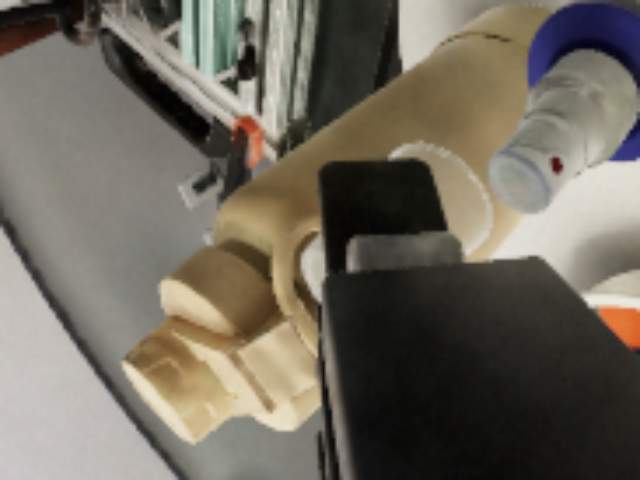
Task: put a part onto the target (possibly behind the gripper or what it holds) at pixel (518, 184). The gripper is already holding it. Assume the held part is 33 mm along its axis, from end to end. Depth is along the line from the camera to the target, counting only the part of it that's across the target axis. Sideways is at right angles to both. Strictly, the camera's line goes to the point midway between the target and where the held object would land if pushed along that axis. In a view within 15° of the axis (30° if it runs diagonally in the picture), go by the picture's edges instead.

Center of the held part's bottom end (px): (438, 197)
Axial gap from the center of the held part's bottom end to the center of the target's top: 16.9 mm
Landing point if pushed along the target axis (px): (478, 158)
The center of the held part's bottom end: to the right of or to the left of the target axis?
Left
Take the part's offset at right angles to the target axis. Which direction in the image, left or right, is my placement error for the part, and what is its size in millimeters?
Left, 11.0 mm
